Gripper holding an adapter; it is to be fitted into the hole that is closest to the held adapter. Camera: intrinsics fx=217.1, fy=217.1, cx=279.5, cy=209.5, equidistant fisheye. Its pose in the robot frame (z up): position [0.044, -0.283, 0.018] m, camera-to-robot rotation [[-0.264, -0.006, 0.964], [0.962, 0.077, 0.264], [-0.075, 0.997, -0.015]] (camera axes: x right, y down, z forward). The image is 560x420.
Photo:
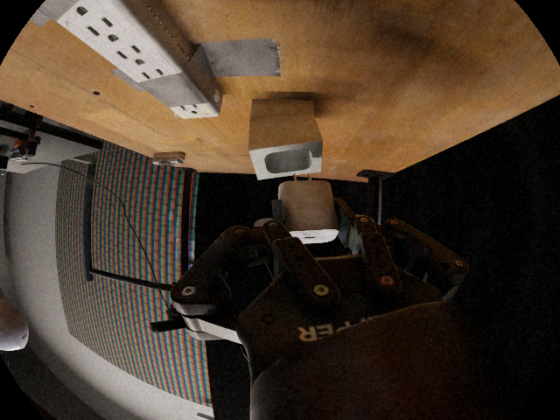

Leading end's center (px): (301, 174)
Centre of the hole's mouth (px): (288, 161)
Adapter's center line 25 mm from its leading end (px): (305, 199)
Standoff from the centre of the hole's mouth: 17.5 mm
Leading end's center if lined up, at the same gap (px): (290, 176)
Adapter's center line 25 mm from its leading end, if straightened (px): (305, 198)
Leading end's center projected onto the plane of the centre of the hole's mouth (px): (299, 160)

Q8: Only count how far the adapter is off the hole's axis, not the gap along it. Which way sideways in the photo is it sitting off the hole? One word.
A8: right

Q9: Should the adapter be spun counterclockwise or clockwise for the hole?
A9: Counterclockwise

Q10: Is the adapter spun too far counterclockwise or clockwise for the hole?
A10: Clockwise

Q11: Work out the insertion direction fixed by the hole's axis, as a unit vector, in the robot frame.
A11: [0.53, 0.00, -0.85]

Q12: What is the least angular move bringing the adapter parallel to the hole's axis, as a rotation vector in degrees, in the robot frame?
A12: [0, -4, 0]

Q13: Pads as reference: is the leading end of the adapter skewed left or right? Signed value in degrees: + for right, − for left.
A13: 0

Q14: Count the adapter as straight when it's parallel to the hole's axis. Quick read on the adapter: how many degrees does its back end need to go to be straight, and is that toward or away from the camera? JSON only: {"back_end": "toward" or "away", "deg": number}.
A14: {"back_end": "toward", "deg": 3}

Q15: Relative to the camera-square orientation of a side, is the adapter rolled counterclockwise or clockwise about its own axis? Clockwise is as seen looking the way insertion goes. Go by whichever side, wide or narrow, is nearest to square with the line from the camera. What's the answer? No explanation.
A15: Clockwise
